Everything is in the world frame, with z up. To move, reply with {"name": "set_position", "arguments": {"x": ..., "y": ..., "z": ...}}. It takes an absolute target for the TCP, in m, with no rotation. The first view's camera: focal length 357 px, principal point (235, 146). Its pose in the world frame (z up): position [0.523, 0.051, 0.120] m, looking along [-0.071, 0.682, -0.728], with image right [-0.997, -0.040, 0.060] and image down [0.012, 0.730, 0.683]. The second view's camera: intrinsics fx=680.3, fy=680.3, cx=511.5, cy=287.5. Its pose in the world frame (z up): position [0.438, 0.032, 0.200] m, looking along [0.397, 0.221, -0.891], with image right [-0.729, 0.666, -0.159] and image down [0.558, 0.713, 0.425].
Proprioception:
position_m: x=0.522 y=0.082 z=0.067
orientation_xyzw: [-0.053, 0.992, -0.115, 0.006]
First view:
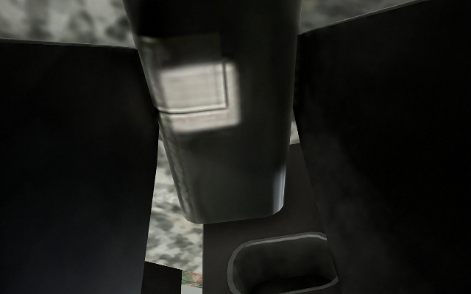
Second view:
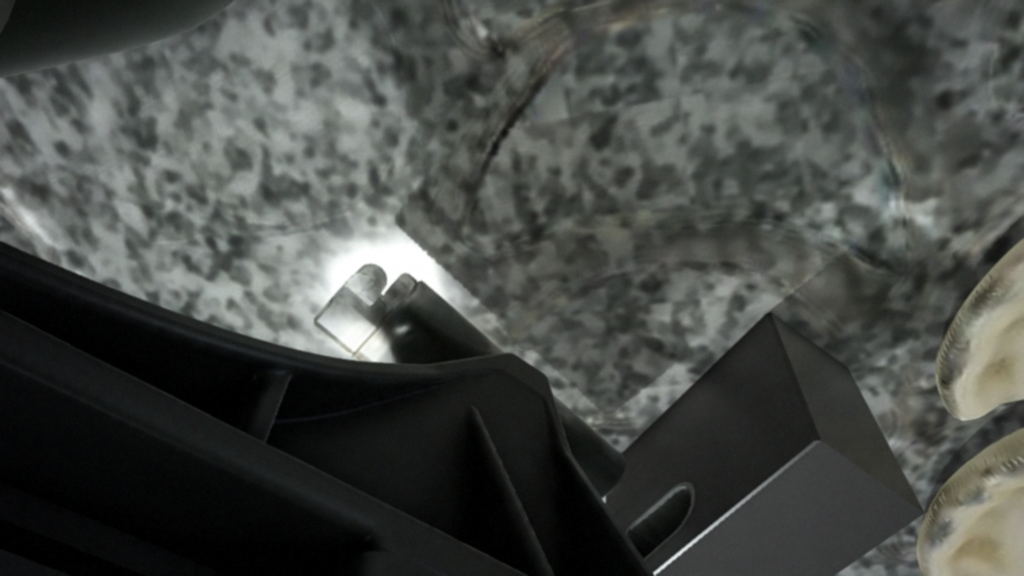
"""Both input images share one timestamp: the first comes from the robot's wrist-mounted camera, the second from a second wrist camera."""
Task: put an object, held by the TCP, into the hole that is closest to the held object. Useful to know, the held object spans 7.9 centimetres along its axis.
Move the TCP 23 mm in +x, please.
{"name": "set_position", "arguments": {"x": 0.545, "y": 0.082, "z": 0.067}}
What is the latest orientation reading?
[-0.053, 0.992, -0.115, 0.006]
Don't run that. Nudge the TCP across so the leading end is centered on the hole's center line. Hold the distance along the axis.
{"name": "set_position", "arguments": {"x": 0.513, "y": 0.080, "z": 0.079}}
